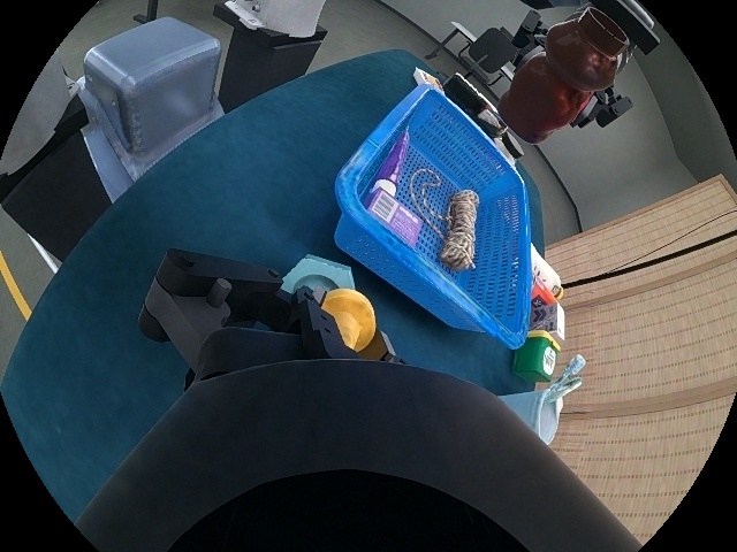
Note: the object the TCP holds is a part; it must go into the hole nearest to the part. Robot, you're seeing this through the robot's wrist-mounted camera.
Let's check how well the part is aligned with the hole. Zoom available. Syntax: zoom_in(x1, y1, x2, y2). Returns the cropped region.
zoom_in(220, 220, 440, 440)
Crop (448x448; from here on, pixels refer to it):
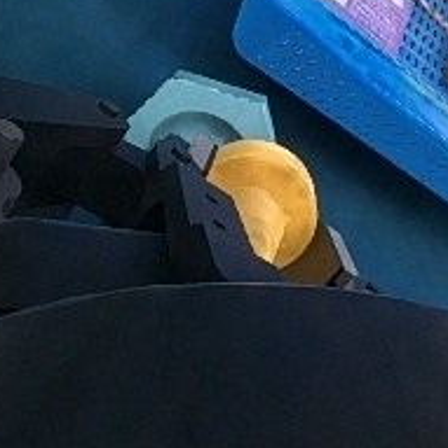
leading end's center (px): (253, 196)
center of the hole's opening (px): (195, 165)
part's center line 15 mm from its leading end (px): (250, 215)
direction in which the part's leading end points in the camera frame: [-0.03, -0.21, 0.98]
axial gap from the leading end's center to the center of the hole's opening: 0.0291 m
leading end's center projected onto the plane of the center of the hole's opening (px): (258, 167)
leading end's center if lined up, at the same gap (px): (181, 194)
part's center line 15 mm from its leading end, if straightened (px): (249, 216)
